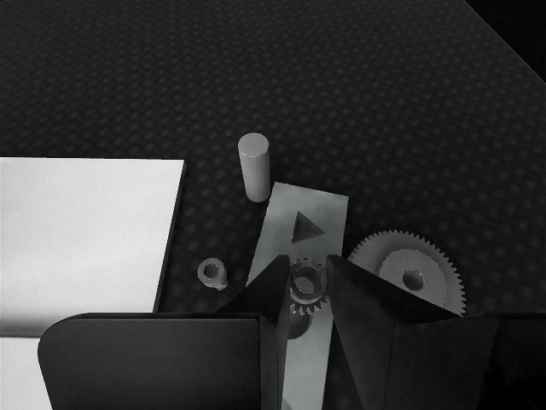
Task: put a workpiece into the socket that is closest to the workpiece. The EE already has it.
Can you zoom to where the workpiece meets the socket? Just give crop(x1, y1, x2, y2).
crop(220, 220, 380, 380)
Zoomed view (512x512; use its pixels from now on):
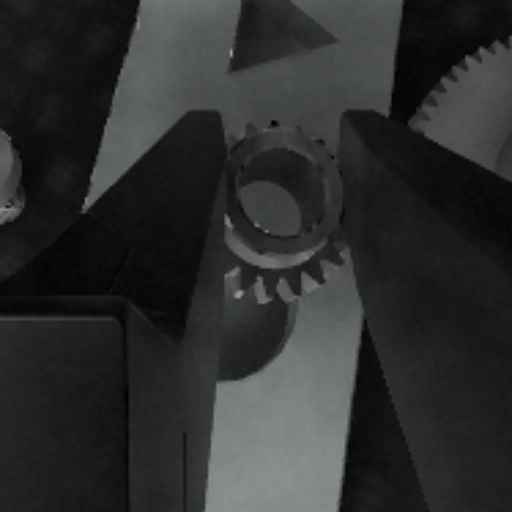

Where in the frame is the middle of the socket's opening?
[218, 293]

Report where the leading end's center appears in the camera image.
[263, 218]

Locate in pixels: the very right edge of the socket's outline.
[298, 293]

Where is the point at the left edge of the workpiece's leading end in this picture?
[184, 218]

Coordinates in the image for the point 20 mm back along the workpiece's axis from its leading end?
[281, 191]

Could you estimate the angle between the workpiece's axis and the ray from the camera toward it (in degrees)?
11 degrees

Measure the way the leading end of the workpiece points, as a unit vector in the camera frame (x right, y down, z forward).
[-0.01, 0.44, 0.90]

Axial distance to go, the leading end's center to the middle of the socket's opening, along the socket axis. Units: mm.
Hard to tell from nearly end-on: about 10 to 25 mm. A side view would help.

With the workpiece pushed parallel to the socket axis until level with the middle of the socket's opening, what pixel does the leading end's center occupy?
[255, 234]

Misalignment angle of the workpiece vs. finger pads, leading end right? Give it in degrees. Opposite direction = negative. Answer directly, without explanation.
-1

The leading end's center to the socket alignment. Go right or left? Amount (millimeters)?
left, 5.9 mm

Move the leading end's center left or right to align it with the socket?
left

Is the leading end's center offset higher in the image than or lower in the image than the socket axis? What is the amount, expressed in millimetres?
higher, 8.6 mm

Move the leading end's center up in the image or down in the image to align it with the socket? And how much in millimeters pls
down, 8.6 mm

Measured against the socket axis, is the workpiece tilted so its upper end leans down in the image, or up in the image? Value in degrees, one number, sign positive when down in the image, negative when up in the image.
1
